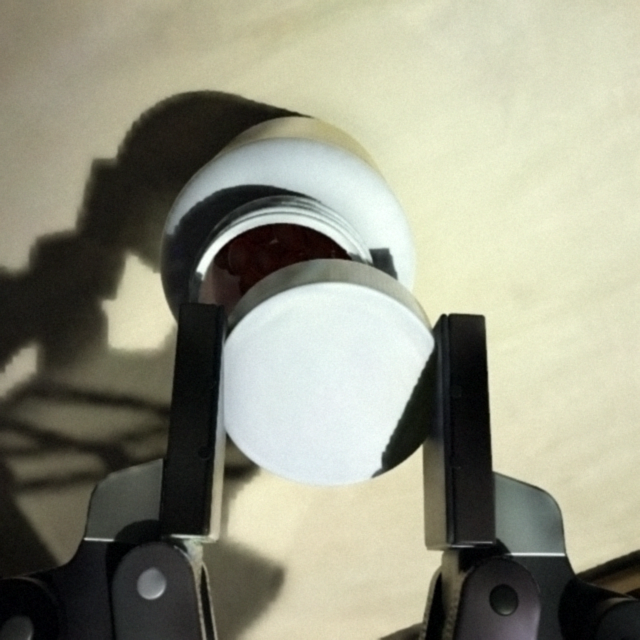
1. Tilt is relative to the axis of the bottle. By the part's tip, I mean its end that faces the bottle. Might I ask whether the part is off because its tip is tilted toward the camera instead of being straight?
Yes
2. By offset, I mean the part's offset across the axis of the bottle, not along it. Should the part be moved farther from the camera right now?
No
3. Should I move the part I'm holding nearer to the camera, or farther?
I should move it nearer.
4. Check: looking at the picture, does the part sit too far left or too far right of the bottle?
Too far right
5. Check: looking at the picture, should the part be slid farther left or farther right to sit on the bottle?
Farther left
